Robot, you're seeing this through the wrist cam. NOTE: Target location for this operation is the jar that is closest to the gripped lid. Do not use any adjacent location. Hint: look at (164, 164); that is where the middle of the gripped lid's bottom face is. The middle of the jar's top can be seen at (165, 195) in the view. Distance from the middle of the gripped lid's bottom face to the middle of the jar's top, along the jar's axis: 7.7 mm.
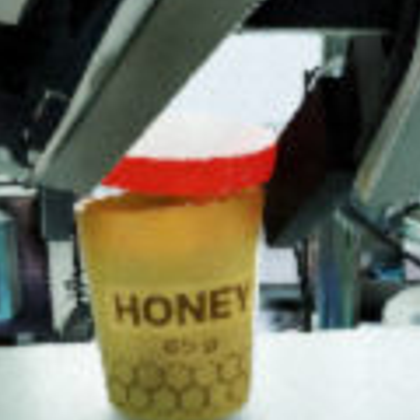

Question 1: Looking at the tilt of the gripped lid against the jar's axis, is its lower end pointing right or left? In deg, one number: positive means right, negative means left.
-8
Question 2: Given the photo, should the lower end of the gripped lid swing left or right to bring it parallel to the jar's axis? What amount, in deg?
Right, 8°
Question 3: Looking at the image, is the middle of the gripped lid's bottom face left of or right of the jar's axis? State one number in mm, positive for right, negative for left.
0.1
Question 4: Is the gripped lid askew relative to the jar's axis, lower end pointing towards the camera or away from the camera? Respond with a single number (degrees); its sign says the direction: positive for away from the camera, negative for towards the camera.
11
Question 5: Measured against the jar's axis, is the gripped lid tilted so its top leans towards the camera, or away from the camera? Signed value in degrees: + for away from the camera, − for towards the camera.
-11
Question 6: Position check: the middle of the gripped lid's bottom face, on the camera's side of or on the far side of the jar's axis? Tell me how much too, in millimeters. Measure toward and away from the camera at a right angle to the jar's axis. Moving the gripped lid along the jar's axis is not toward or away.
Can't tell exactly from this view: probably between 12.0 mm to the camera's side and 18.0 mm to the far side. I'd look again from closer, or from another side.
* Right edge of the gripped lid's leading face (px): (273, 168)
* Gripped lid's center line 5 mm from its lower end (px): (166, 143)
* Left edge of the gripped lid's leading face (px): (60, 160)
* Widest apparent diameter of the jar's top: 193 px
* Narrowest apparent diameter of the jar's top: 22 px
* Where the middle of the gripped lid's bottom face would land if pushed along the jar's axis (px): (165, 196)
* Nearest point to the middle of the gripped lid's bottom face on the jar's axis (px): (163, 164)
